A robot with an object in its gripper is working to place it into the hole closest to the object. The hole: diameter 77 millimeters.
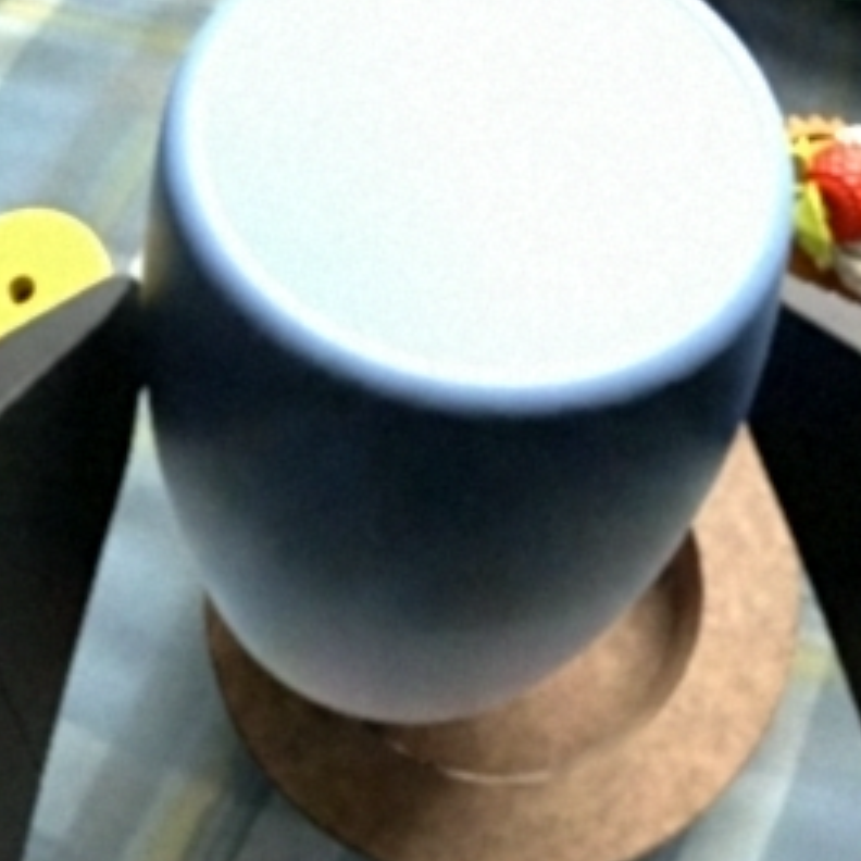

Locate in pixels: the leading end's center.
(413, 505)

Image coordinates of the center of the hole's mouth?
(514, 585)

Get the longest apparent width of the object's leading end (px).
430

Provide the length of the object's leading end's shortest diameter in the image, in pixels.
405

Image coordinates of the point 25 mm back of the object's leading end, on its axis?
(423, 458)

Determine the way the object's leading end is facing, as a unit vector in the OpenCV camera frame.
[-0.01, 0.51, 0.86]

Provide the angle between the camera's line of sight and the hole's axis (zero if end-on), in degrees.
11.1

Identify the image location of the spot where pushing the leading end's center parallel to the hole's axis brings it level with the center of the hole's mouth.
(409, 527)

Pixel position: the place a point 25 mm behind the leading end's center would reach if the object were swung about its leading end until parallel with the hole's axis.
(420, 470)

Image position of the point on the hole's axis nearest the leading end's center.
(529, 570)

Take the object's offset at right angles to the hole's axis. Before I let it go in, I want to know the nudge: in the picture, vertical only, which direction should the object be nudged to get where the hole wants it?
Down

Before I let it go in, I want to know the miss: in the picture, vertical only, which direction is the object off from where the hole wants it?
Up

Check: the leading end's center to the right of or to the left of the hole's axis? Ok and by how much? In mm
20 mm left

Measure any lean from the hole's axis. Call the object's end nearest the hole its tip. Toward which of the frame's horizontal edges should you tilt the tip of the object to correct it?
Toward the top edge

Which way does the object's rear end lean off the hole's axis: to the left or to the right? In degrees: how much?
1.2° right
